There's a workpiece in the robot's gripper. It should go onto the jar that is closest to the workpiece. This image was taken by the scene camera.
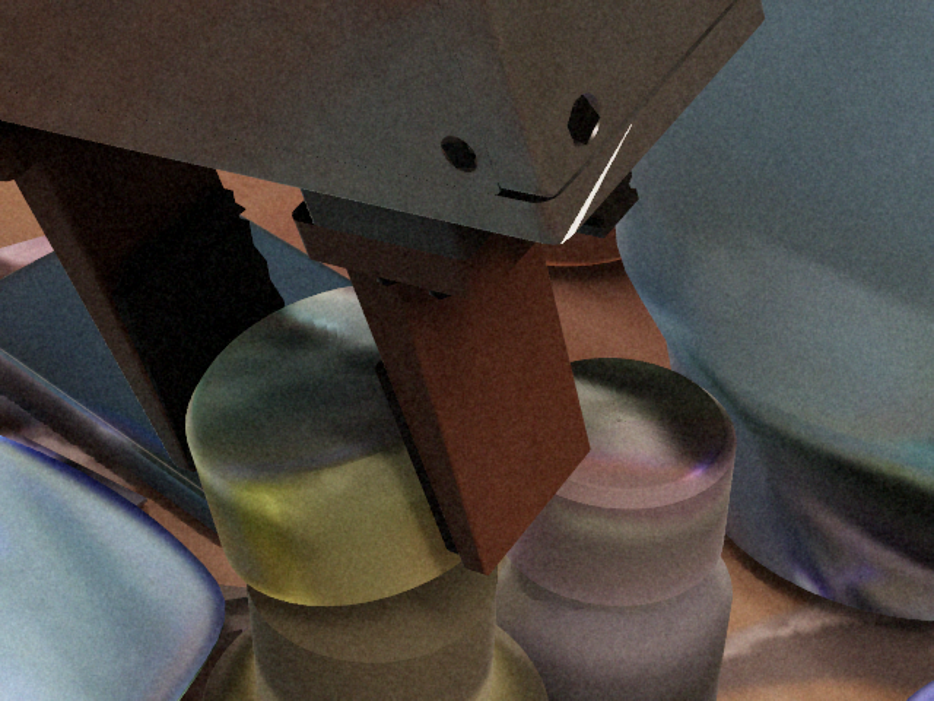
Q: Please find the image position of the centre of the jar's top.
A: (372,568)
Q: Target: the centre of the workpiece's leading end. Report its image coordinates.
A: (371,491)
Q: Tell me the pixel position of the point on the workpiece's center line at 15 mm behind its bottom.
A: (346,415)
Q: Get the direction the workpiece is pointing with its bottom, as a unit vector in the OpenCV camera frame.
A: [0.22, 0.79, 0.58]
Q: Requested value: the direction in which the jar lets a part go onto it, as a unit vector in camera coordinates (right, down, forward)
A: [-0.02, 0.79, 0.61]
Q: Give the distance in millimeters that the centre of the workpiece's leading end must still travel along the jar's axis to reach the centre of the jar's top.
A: 8 mm
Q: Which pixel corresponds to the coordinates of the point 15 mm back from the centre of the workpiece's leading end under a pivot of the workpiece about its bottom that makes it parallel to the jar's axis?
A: (370,414)
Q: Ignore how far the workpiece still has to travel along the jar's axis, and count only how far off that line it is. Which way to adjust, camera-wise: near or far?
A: Near.
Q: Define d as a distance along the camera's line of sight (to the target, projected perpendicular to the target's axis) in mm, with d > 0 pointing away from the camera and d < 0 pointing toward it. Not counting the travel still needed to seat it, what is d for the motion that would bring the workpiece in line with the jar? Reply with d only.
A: -8
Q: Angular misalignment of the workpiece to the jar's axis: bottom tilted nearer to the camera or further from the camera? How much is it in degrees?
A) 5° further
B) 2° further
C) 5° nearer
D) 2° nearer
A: D
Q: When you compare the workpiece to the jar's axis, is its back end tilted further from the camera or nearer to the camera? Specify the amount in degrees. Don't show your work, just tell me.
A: 2° further
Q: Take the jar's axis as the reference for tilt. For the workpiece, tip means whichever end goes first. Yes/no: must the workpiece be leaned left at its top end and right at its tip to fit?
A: no
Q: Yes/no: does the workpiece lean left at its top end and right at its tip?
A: yes
